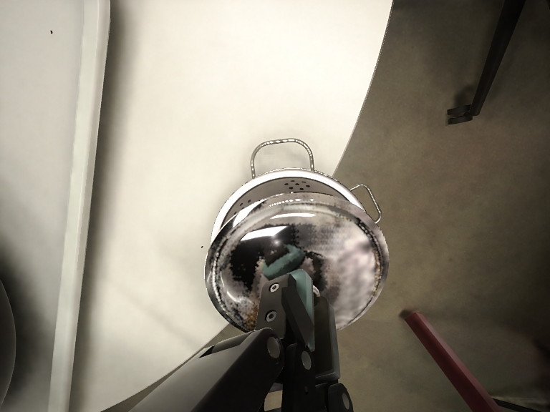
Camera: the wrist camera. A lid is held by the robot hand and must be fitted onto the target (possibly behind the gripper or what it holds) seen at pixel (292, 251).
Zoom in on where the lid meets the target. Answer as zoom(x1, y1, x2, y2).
zoom(130, 112, 430, 412)
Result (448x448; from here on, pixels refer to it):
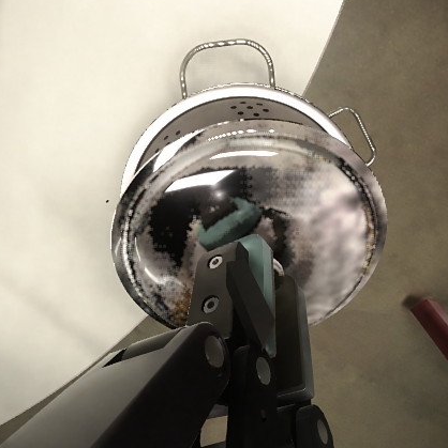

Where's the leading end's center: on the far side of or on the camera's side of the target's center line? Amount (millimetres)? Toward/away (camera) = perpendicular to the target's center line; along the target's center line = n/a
Far side, 4.6 mm

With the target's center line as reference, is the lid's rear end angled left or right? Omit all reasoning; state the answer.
Right

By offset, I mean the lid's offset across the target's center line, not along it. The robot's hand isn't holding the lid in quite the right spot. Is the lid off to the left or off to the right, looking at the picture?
It's off to the right.

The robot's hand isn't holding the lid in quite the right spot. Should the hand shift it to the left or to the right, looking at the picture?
It should shift it to the left.

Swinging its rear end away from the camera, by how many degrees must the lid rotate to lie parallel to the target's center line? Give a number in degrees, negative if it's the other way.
-13

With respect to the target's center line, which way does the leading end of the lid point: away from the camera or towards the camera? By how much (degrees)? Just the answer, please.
Towards, 13°
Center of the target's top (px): [242, 208]
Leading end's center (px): [250, 244]
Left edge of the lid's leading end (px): [114, 263]
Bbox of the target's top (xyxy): [119, 85, 366, 316]
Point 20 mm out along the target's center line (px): [244, 228]
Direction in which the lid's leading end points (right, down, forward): [-0.06, -0.42, 0.91]
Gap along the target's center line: 23.6 mm
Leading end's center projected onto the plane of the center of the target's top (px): [247, 218]
